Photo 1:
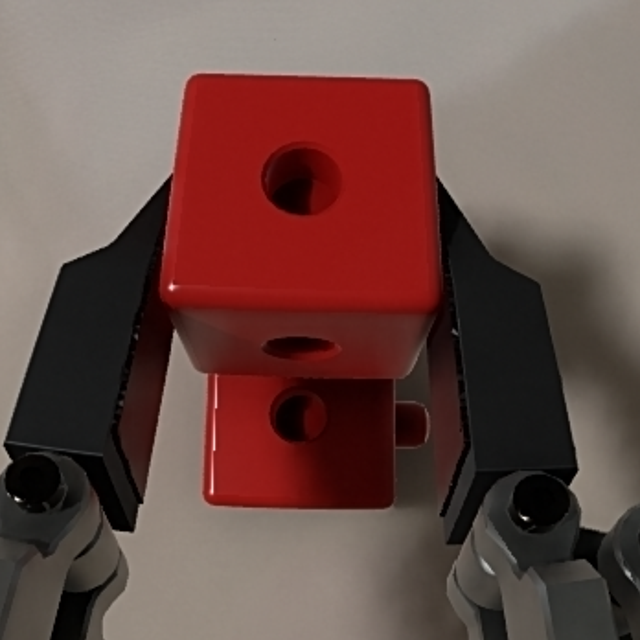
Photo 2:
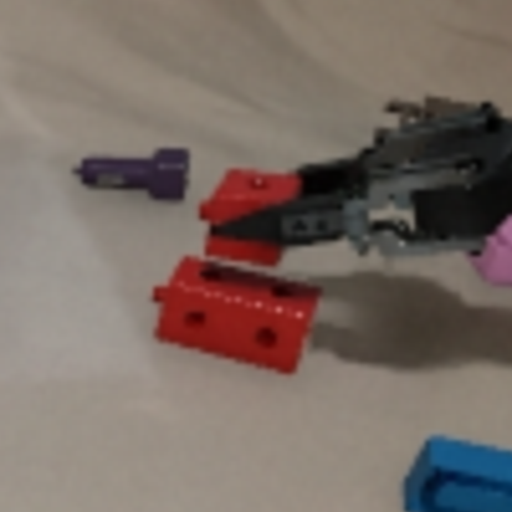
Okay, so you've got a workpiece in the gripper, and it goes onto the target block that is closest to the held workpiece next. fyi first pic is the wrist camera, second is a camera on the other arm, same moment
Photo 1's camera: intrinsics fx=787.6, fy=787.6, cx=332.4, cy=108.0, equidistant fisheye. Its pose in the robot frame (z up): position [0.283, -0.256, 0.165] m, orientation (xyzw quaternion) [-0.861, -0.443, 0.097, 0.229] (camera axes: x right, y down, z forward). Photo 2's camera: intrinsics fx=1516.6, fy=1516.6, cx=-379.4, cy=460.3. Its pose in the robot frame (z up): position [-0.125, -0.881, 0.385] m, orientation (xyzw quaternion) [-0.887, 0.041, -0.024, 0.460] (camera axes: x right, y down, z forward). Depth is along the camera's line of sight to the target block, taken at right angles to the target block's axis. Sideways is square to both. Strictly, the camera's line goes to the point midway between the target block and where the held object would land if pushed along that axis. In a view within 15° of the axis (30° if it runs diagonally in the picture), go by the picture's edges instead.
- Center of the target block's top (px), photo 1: (303, 322)
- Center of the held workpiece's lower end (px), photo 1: (304, 280)
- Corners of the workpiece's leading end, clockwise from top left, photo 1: (209, 186), (403, 191), (410, 381), (192, 375)
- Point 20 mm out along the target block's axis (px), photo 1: (303, 294)
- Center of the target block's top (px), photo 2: (245, 283)
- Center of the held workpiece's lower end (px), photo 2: (248, 249)
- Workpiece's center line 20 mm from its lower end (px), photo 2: (253, 212)
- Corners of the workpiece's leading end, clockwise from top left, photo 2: (220, 231), (292, 241), (277, 269), (203, 258)
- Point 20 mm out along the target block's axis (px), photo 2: (255, 247)
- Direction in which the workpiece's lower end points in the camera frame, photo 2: [0.08, 0.84, 0.53]
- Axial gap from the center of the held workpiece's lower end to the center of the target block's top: 18.0 mm
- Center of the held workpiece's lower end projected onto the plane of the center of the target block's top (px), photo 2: (239, 281)
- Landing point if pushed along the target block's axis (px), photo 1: (303, 306)

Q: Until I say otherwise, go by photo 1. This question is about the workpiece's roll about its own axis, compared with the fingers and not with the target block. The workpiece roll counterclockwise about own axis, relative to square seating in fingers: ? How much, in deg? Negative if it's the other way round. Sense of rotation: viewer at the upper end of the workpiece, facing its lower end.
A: 1.1

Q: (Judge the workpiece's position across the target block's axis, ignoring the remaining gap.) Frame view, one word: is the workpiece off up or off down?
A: up

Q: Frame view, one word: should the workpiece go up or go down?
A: down

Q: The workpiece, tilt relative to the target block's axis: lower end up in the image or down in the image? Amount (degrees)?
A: 5.9 degrees down
